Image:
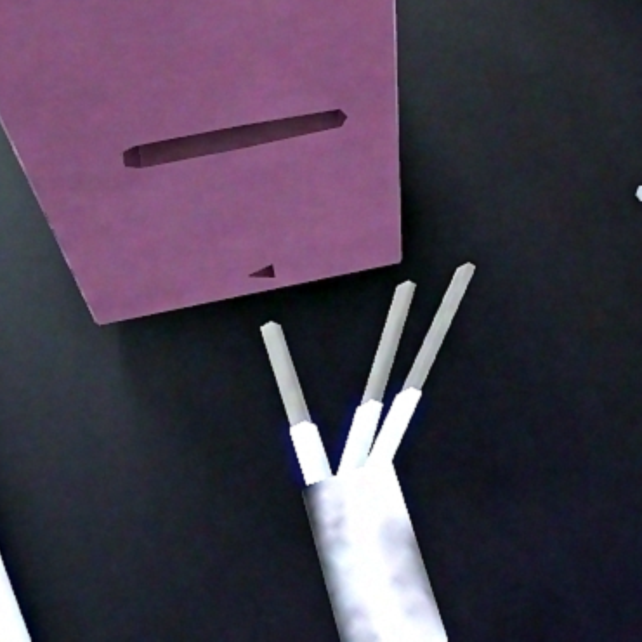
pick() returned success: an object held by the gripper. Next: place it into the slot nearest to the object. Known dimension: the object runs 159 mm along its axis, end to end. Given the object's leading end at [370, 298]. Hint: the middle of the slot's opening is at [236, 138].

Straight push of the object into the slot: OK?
Not yet. Swing the object's back end 5.3 degrees to the left and 13.1 degrees further from the camera, pivoting on its leading end. Move the object 10.5 mm to the left and 4.3 mm further from the camera. Then guide it straight in.
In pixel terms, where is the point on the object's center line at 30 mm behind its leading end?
[462, 549]
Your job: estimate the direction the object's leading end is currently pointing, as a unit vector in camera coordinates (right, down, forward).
[-0.32, -0.69, 0.65]
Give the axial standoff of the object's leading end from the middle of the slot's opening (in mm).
24.7 mm
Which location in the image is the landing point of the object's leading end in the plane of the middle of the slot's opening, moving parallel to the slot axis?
[324, 99]
